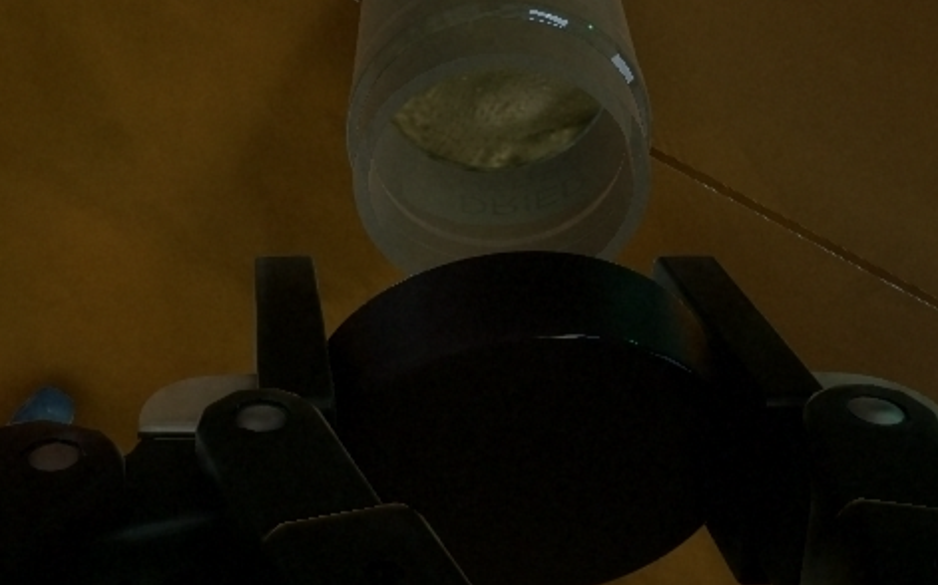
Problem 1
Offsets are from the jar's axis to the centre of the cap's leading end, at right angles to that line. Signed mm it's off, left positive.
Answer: 1.0 mm
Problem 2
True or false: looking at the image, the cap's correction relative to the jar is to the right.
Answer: True
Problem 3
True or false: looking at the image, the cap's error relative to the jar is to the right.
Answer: False
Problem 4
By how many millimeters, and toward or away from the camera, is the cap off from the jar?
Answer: 4.6 mm away from the camera.
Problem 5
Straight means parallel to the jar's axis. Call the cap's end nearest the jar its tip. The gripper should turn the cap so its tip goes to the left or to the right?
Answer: So the tip goes to the right.
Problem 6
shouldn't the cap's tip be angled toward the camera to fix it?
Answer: no
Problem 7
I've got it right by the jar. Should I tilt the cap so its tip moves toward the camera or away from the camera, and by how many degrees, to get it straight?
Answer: Tip away from the camera, 10°
